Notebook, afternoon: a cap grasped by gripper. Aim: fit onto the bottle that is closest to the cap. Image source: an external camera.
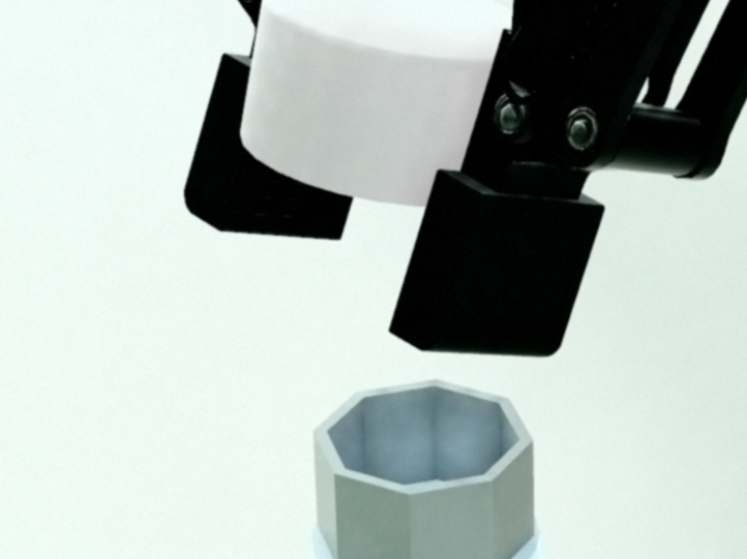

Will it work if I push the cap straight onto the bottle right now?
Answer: No. Swing the cap's top 11 deg left and 9 deg towards the camera, pivoting on its bottom. Move the cap 4 mm right and 4 mm away from the camera. Then guide it straight on.
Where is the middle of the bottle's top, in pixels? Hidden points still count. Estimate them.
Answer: (423, 435)
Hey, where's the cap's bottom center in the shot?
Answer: (379, 156)
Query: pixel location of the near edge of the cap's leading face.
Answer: (385, 203)
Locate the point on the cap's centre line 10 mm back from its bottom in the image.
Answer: (395, 67)
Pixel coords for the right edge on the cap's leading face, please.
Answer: (518, 178)
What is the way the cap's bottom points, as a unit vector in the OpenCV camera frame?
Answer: [-0.18, 0.91, 0.36]
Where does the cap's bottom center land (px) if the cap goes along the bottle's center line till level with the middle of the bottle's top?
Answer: (389, 454)
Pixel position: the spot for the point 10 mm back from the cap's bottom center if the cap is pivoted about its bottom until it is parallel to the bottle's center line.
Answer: (377, 71)
